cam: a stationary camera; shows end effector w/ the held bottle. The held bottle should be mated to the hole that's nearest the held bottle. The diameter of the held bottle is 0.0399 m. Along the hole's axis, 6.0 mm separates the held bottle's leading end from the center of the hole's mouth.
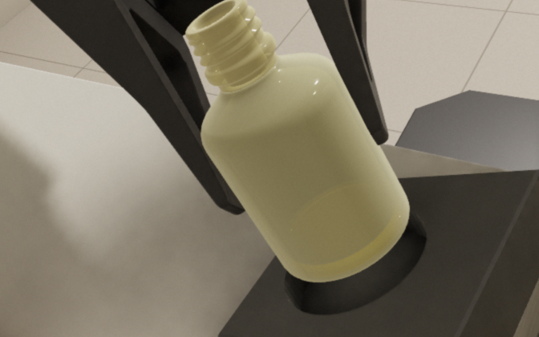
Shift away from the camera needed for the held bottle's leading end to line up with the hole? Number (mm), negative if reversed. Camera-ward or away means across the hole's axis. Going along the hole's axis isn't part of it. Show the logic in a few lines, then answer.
Leading end at [346, 234], hole at [352, 256]
Gap along the axis ≈ 6.0 mm
Pushed straight in, it lands at [355, 249]
Its miss has a component of 5.0 px further from the camera
Scale that way ≈ 1.97 px/mm
Offset = 5.0 / 1.97 = 2.5 mm
Final answer: -2.5

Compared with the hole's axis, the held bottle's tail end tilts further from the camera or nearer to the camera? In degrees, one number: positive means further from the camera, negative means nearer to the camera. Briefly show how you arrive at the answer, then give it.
If it were straight, the held bottle would be seen about 57° from end-on
It's seen about 56° from end-on
Its tail end leans 57 - 56 = 1° nearer to the camera, so its leading end points further from the camera
Final answer: -1
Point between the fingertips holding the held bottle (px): [304, 174]
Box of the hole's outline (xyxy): [284, 205, 426, 314]
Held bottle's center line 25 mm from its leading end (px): [306, 168]
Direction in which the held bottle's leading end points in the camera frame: [0.50, 0.74, 0.44]
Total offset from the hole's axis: 3.1 mm
